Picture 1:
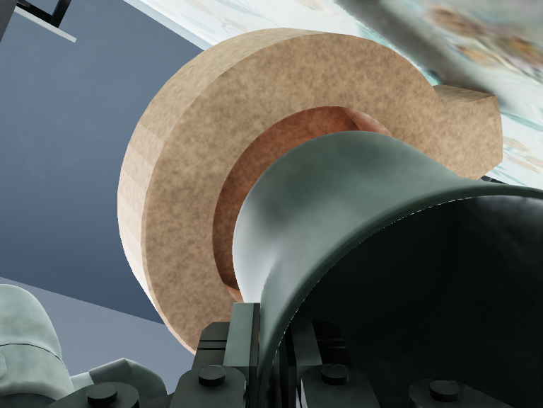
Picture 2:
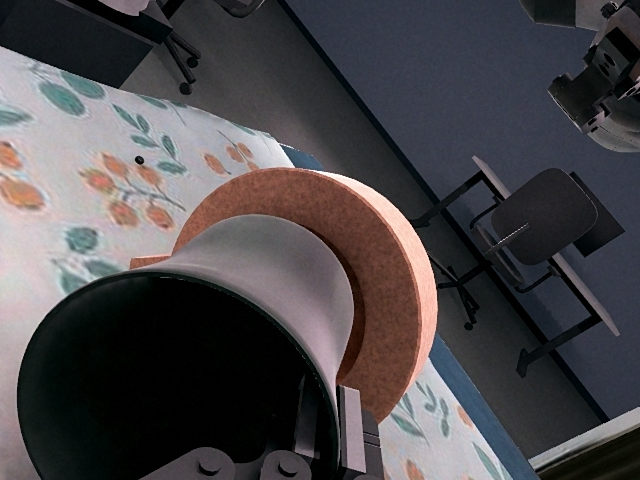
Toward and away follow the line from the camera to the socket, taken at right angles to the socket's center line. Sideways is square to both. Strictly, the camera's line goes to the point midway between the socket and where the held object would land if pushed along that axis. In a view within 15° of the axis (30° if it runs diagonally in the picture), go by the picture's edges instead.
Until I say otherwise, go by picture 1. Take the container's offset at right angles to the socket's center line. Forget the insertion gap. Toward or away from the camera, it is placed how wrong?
Too far away from the camera

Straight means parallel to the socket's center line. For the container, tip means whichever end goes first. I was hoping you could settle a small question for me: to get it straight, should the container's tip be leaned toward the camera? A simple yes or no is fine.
Yes

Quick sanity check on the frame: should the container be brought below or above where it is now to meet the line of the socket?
Above

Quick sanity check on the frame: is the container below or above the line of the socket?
Below
